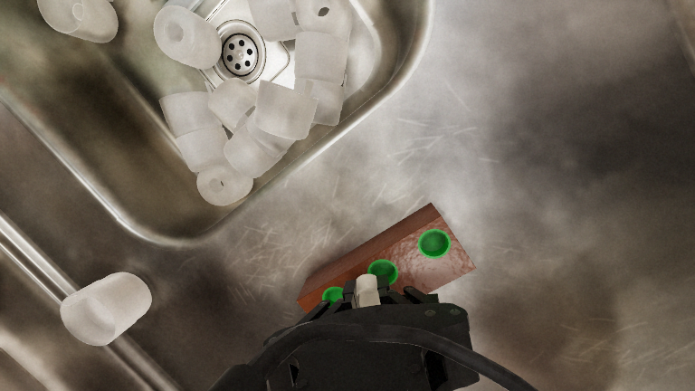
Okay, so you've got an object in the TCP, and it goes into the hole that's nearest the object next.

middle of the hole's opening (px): (382, 273)
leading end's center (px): (367, 283)
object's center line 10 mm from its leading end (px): (368, 294)
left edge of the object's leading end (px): (354, 283)
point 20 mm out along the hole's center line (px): (383, 289)
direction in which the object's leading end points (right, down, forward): [0.02, -0.39, 0.92]
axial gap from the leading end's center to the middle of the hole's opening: 10 mm
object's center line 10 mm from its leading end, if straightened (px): (367, 292)
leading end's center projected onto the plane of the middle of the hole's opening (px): (368, 275)
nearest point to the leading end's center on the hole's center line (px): (383, 281)
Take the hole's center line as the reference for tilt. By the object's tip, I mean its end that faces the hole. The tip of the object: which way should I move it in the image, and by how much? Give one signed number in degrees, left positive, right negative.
-5.0°
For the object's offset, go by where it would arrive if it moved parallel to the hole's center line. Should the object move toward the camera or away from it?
toward
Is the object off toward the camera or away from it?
away
